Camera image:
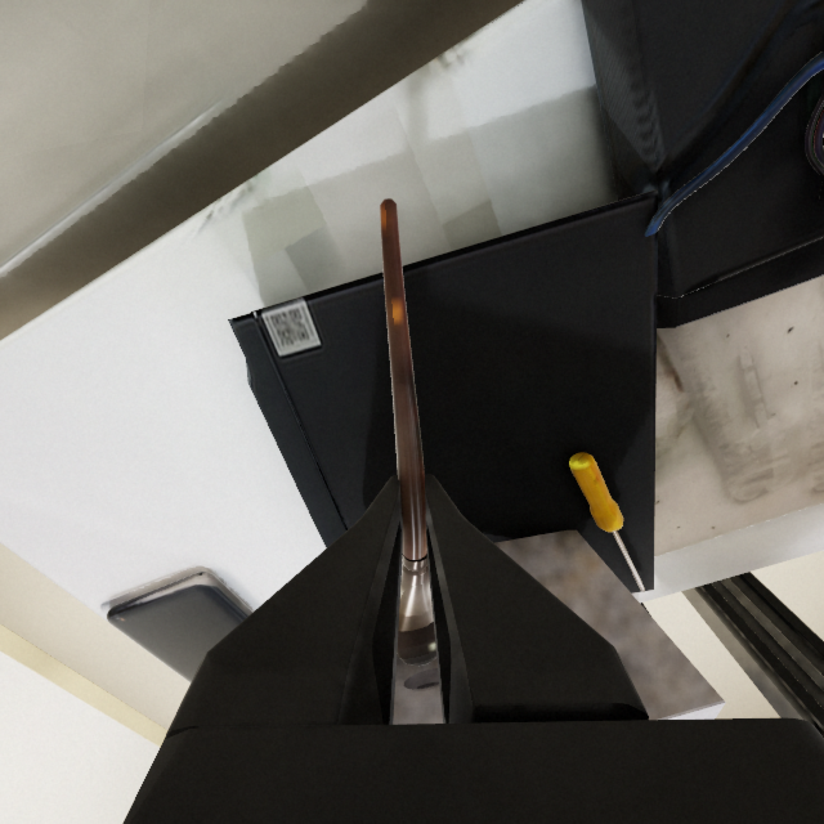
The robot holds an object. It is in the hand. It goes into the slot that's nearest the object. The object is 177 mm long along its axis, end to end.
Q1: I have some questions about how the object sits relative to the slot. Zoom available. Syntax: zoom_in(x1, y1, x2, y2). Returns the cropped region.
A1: zoom_in(330, 550, 520, 740)
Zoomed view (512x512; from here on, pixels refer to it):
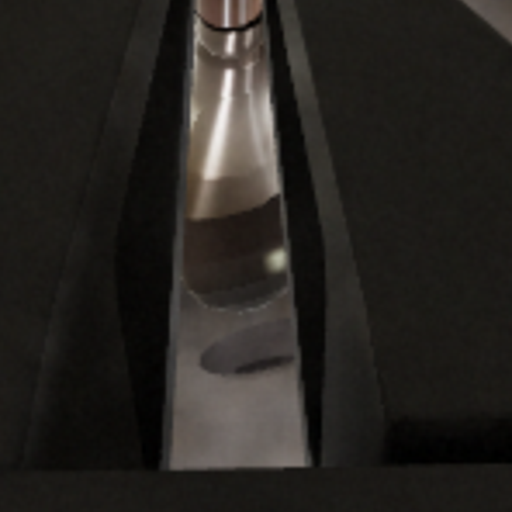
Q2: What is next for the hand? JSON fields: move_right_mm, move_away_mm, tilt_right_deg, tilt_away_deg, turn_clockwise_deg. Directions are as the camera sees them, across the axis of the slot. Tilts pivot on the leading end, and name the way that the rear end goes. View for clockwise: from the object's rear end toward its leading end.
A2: {"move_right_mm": 2.0, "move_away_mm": -3.5, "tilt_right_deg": 2, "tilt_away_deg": 1, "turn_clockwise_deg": 0}
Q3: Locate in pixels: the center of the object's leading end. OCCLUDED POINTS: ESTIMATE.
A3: (252, 306)
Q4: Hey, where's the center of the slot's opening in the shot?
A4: (264, 345)
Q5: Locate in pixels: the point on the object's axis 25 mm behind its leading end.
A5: (245, 212)
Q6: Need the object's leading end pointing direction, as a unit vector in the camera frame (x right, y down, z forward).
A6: [0.05, 0.90, 0.43]
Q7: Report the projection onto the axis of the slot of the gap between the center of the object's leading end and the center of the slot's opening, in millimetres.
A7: 4.4
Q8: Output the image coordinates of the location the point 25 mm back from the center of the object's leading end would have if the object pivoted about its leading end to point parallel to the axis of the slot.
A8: (250, 210)
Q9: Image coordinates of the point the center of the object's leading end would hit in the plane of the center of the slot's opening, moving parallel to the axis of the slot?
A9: (252, 322)
